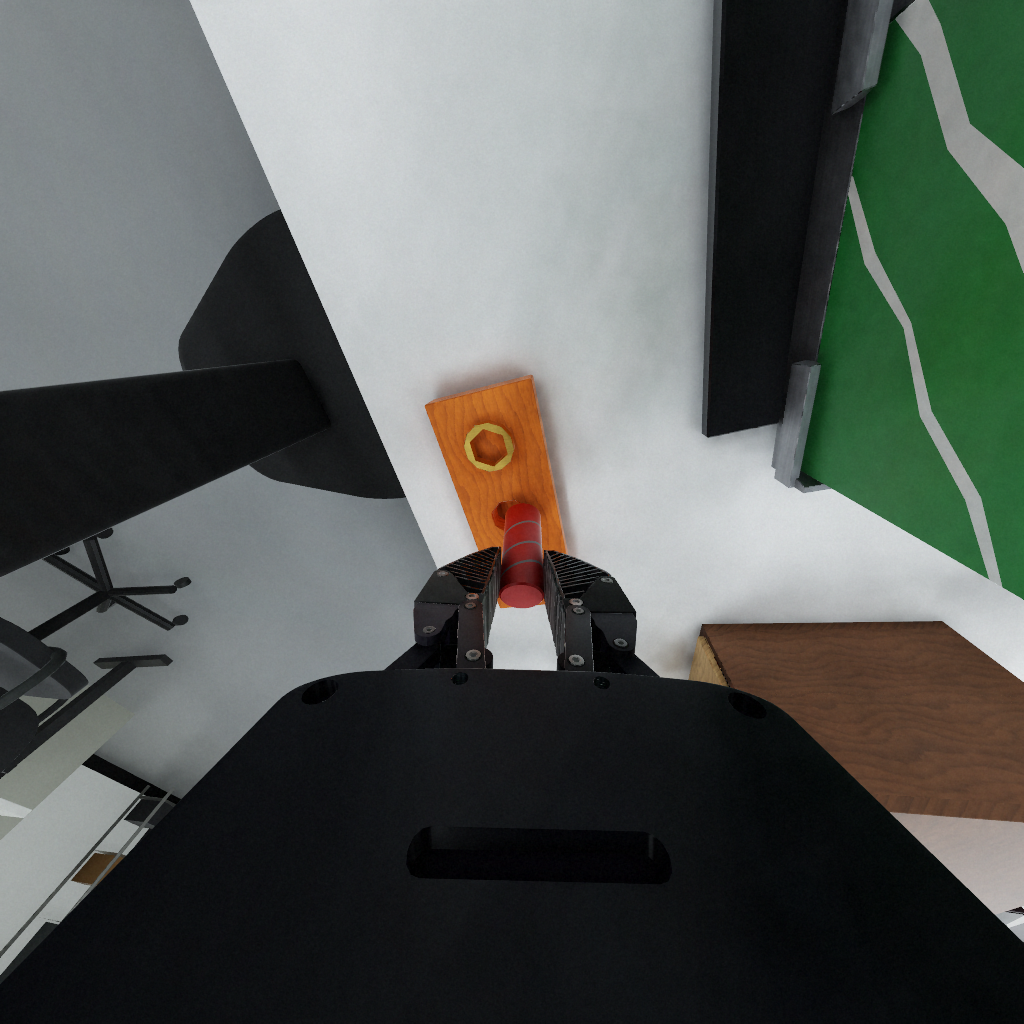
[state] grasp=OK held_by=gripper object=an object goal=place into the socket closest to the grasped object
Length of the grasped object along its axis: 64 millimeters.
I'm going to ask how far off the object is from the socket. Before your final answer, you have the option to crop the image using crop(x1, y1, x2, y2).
crop(430, 460, 620, 650)
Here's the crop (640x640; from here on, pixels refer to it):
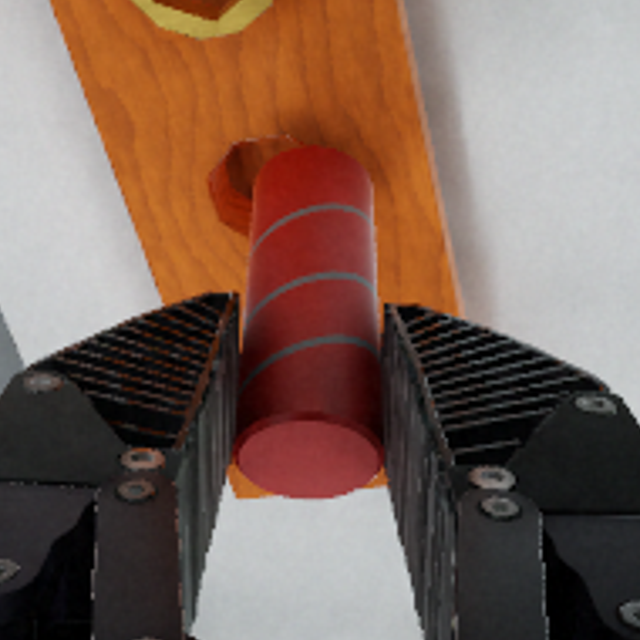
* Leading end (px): [313, 188]
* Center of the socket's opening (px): [273, 193]
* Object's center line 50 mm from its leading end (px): [309, 389]
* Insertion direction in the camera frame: [0.11, -0.51, 0.85]
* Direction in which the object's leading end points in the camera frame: [0.04, -0.66, 0.75]
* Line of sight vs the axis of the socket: 33 degrees
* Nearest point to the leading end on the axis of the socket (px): [271, 205]
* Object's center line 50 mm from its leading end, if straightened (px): [289, 349]
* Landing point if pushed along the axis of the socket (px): [315, 176]

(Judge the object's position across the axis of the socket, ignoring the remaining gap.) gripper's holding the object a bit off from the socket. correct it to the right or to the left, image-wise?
to the left

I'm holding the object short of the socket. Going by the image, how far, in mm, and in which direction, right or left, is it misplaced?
7.9 mm, right

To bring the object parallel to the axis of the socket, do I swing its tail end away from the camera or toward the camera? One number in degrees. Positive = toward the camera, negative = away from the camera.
10

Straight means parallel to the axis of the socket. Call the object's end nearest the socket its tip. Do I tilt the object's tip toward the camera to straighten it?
No.

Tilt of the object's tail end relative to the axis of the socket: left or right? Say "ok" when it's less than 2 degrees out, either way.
Right

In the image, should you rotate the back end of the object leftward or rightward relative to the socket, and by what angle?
Leftward, 5°

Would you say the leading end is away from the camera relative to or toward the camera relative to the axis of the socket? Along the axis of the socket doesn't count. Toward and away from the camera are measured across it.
Toward

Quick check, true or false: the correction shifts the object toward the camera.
False
